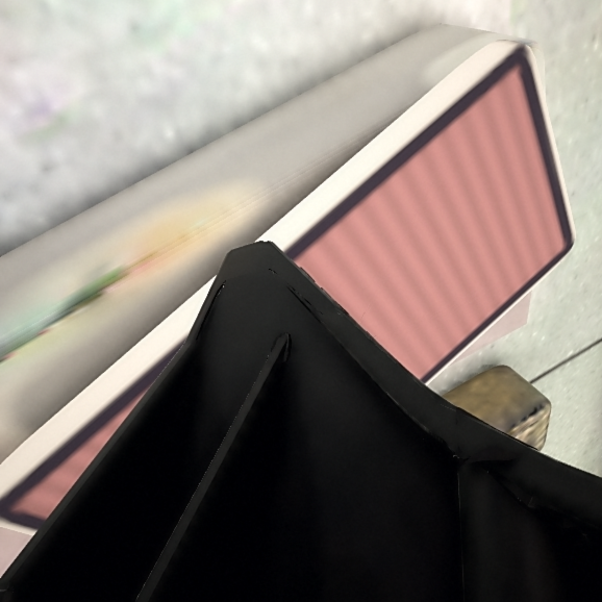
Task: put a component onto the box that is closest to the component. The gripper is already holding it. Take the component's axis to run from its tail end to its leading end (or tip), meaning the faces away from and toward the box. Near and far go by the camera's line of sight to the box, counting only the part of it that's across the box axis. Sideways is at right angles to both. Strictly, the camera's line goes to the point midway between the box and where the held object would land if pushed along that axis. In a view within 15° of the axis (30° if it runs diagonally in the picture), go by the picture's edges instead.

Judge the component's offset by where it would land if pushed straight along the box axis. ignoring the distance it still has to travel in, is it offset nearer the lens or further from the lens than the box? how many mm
further from the lens, 3.5 mm
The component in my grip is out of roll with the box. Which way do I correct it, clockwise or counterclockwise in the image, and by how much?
Clockwise, by 12°.
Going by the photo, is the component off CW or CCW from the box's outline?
It's off 12° CCW.
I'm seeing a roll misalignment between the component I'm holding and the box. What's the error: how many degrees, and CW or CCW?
12° CCW
